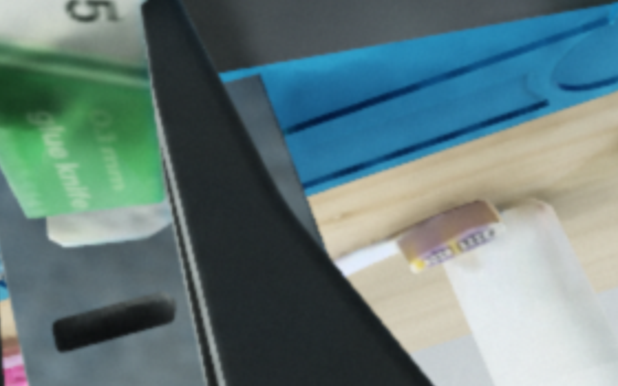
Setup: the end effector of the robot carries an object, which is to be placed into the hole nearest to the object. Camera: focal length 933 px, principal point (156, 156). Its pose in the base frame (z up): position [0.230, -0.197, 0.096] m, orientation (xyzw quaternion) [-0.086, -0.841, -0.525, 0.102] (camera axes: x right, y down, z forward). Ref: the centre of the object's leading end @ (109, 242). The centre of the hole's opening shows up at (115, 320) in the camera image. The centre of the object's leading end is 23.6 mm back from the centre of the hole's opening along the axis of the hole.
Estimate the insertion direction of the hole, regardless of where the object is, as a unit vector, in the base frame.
[0.00, 1.00, 0.00]

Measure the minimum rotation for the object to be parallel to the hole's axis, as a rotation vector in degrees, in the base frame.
[0, 0, 0]

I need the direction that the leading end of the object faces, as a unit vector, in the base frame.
[-0.01, 1.00, 0.00]

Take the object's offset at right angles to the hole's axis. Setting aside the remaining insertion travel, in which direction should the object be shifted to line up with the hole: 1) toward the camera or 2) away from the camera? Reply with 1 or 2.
1

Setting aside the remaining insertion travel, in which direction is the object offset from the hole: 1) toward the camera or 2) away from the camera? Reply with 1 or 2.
2

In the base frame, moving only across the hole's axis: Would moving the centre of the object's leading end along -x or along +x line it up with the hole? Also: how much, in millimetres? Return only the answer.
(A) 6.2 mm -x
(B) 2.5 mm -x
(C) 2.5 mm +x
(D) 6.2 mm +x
C

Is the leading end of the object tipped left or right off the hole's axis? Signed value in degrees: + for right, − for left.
0

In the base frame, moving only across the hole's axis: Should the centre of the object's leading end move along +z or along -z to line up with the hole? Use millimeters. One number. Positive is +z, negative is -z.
6.4

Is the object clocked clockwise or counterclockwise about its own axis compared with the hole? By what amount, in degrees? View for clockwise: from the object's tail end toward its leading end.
clockwise, 7°

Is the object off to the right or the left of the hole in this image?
The right

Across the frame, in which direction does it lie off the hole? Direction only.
right

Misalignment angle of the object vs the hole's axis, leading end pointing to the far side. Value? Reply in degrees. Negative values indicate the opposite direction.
0

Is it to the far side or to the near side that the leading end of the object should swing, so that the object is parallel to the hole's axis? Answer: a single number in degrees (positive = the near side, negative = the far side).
0
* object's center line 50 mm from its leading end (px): (72, 96)
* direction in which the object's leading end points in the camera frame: [0.04, 0.43, 0.90]
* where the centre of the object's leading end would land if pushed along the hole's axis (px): (120, 285)
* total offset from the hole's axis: 6.9 mm
